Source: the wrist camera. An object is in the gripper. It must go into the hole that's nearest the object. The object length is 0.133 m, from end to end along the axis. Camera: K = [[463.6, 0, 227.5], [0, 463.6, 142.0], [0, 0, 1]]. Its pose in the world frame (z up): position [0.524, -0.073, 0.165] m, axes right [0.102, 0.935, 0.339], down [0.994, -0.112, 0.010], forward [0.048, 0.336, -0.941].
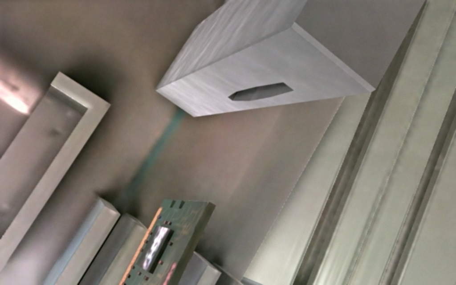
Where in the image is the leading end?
(186, 201)
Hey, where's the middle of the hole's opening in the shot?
(255, 93)
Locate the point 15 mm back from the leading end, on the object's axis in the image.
(153, 266)
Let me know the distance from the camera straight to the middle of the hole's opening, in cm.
10.2 cm
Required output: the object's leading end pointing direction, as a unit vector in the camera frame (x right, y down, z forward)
[0.43, -0.86, 0.28]
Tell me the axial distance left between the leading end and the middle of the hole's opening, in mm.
27.6 mm
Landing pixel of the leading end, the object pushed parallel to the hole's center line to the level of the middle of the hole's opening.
(250, 96)
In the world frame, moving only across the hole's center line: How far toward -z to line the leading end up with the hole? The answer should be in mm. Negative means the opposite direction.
-4.2
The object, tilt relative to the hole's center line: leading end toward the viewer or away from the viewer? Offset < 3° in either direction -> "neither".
Away
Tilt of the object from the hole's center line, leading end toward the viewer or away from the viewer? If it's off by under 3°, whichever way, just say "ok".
Away
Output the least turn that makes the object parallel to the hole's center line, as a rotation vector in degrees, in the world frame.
[5, 6, -2]
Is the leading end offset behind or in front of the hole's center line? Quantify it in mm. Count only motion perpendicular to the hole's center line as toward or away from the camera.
Behind, 4.2 mm
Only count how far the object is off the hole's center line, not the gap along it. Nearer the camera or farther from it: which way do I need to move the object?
Nearer the camera.
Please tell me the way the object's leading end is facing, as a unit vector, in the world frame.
[-0.80, 0.59, -0.13]
